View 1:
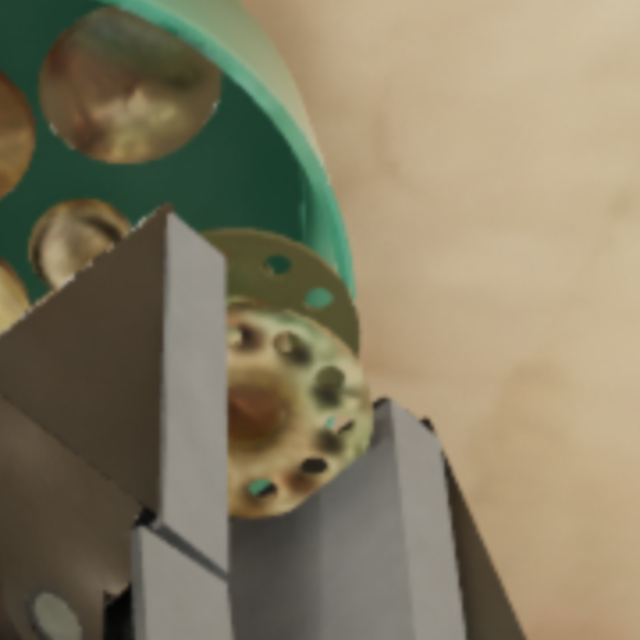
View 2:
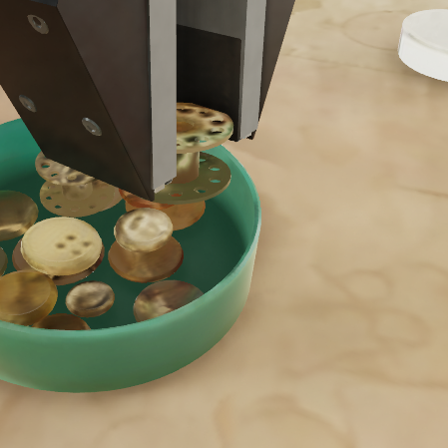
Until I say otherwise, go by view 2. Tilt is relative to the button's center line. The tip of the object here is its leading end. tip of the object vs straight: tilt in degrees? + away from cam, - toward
-7.3°

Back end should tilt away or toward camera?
toward

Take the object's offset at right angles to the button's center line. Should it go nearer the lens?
No

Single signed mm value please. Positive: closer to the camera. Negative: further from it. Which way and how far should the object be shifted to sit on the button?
-4.7

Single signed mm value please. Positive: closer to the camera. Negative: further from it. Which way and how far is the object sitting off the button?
4.7
